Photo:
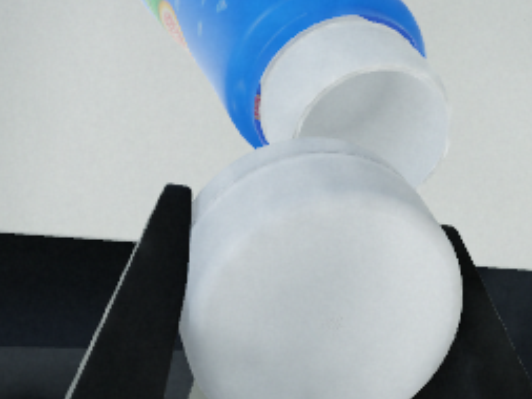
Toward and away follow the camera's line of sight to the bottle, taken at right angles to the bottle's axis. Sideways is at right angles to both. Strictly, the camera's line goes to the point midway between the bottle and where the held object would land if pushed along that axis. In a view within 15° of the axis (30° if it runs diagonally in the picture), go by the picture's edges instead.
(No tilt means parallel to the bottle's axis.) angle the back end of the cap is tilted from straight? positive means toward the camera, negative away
+10°

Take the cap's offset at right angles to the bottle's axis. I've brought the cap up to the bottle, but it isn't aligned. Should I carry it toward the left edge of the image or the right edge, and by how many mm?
The right edge, 20.0 mm

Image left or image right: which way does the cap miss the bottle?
Image left

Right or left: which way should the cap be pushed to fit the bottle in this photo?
It should be pushed to the right.
